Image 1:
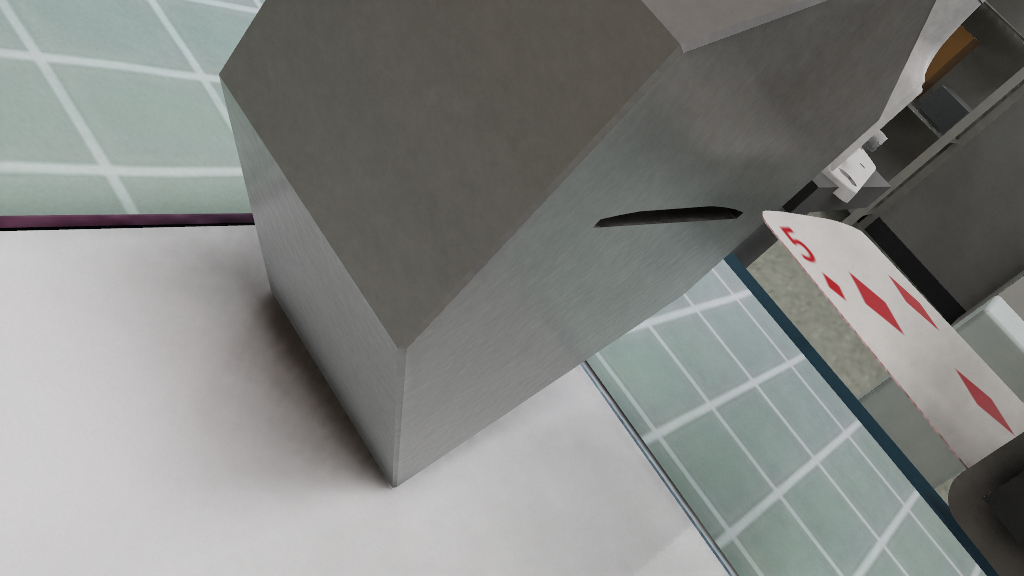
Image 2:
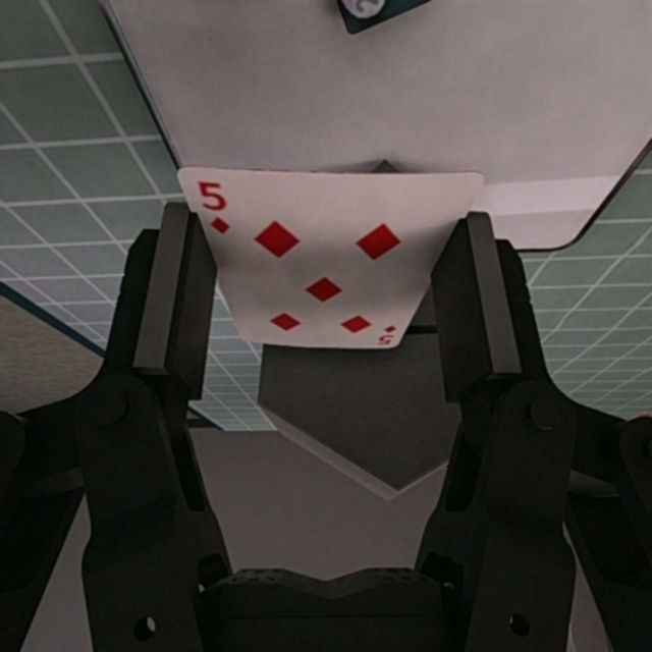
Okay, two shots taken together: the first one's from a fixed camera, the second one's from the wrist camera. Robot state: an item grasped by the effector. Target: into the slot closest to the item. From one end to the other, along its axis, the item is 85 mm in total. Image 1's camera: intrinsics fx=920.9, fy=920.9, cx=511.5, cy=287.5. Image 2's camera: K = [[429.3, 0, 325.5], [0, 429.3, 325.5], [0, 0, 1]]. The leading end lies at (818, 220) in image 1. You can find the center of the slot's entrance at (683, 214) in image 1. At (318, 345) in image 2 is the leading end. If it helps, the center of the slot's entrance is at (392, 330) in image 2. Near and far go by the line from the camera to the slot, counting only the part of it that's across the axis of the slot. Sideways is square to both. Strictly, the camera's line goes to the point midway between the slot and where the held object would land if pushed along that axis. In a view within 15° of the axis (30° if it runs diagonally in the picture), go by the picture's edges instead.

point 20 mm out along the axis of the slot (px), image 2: (396, 306)
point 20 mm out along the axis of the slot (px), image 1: (756, 304)
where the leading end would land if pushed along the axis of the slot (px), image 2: (321, 357)
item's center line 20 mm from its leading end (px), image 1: (889, 301)
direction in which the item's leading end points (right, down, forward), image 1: [-0.50, -0.76, 0.42]
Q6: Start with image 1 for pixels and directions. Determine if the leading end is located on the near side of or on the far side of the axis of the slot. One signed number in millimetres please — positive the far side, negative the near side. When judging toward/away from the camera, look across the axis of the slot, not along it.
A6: 23.3
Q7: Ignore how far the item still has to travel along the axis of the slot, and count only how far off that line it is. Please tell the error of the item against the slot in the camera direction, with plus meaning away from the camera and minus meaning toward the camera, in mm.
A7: +23.3 mm
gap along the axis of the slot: 11.3 mm
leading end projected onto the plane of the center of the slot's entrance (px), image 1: (779, 176)
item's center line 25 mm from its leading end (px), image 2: (321, 316)
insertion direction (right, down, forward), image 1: [-0.56, -0.77, 0.31]
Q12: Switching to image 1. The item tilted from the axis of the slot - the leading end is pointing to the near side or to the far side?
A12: far side
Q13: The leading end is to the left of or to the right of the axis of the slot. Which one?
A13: right
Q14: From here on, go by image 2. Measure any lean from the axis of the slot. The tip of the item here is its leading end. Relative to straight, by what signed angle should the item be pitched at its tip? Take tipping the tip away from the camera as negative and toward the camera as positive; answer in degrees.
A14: +2°
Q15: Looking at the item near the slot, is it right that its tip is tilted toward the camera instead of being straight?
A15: No
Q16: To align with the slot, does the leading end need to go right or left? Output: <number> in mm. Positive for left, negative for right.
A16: -27.1
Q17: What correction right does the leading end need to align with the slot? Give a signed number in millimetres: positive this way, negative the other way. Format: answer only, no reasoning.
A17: 27.1
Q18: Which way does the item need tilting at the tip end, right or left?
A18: Right
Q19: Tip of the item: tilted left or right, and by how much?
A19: Left by 7°
